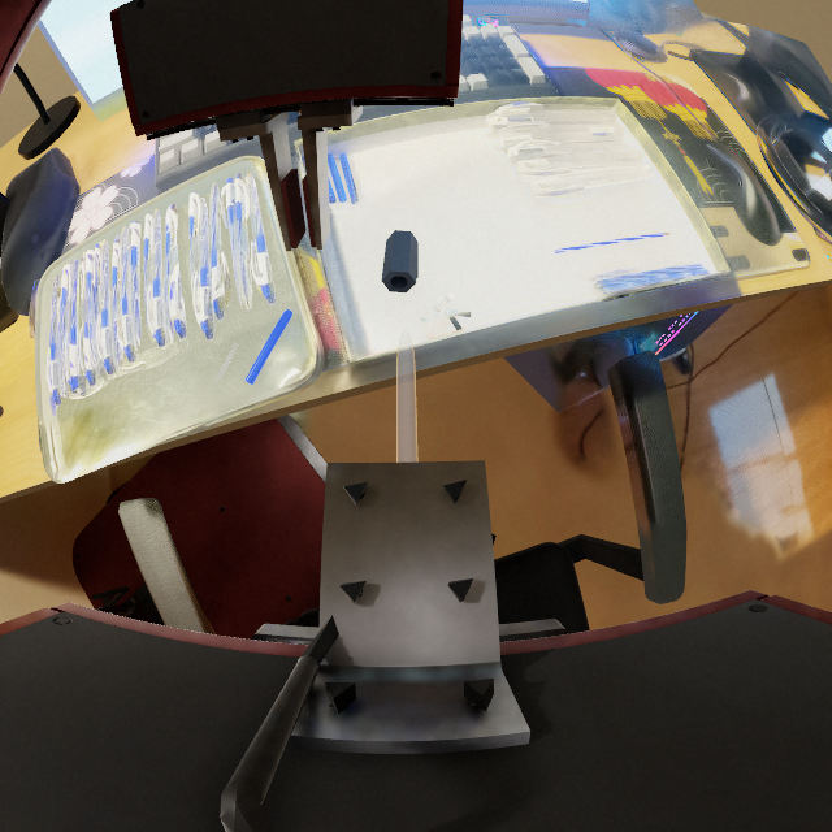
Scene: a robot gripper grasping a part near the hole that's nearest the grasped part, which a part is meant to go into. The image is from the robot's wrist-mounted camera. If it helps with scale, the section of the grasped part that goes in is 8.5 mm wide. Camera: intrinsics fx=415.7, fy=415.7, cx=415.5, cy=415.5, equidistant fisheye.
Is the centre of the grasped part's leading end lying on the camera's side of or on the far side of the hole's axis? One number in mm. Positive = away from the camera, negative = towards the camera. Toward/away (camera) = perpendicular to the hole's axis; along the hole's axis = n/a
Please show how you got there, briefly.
Leading end at (405, 332), hole at (398, 282)
Gap along the axis ≈ 32.5 mm
Pushed straight in, it lands at (408, 285)
Its miss has a component of 2.2 px away from the camera
Scale that way ≈ 1.28 px/mm
Offset = 2.2 / 1.28 = 1.7 mm
=> 1.7
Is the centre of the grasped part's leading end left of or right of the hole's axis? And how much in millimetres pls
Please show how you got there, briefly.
Leading end at (405, 332), hole at (398, 282)
Gap along the axis ≈ 32.5 mm
Pushed straight in, it lands at (408, 285)
Its miss has a component of 9.6 px right
Scale that way ≈ 1.86 px/mm
Offset = 9.6 / 1.86 = 5.2 mm
=> right, 5.2 mm
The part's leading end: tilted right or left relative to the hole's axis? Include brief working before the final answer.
Leading end at (405, 332)
50 mm back along its center line: (406, 423)
If it were straight, that would be at (400, 424)
The difference has a component of 6.2 px right
At about 2.31 px/mm, that's 6.2 / 2.31 = 2.7 mm
Its rear end leans asin(2.7 / 50) = 3° that way, so its leading end points left
=> left
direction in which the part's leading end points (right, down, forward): [-0.02, -0.89, 0.45]
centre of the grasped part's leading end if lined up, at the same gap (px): (395, 329)
